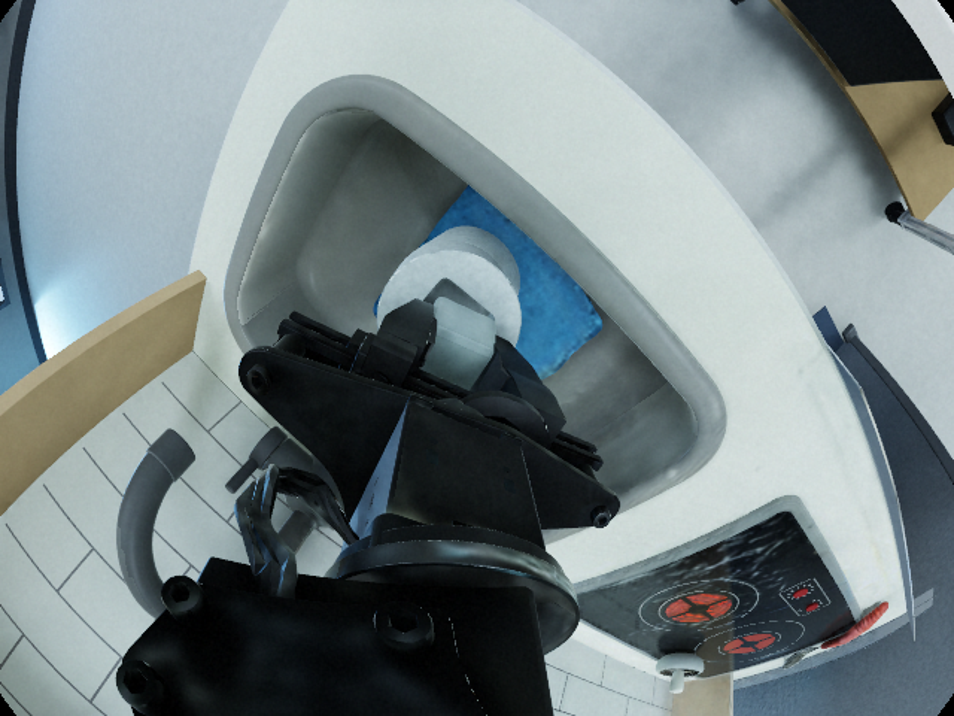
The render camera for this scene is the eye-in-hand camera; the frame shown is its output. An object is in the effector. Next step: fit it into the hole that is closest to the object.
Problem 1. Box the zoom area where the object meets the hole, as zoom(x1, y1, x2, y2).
zoom(360, 210, 560, 410)
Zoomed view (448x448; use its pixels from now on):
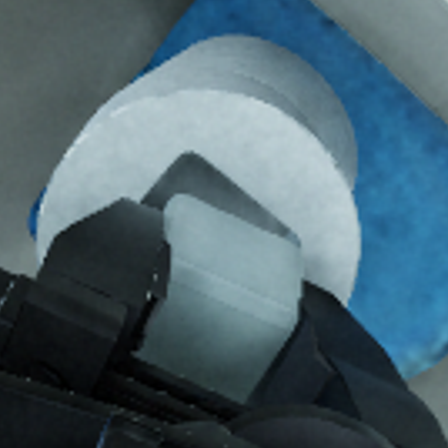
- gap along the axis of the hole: 2.6 mm
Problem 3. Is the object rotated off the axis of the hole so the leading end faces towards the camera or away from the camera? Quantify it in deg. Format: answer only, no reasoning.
towards, 10.7 deg
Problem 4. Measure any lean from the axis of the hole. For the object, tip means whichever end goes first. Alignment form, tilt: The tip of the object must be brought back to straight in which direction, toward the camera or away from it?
The tip must be brought back 10.7° away from the camera.
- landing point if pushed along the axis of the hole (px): (211, 267)
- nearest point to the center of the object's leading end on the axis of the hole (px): (197, 257)
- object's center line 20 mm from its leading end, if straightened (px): (213, 315)
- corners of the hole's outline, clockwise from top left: (187, 144), (308, 244), (207, 354), (88, 263)
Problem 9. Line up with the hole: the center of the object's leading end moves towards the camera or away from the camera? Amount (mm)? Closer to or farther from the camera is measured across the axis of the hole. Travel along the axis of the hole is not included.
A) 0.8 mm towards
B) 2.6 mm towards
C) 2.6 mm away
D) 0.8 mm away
B
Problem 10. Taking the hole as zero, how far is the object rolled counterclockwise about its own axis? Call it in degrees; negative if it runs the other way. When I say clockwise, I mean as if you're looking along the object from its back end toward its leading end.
14.9
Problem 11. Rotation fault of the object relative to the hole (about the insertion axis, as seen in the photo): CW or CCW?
CCW
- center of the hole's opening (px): (197, 253)
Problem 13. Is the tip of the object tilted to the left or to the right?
The tip is tilted to the right.
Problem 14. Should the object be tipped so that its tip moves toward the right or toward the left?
Its tip should move toward the left.
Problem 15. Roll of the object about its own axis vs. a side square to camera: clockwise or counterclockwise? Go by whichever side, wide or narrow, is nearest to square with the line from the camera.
clockwise
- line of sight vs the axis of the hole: 18.1 deg
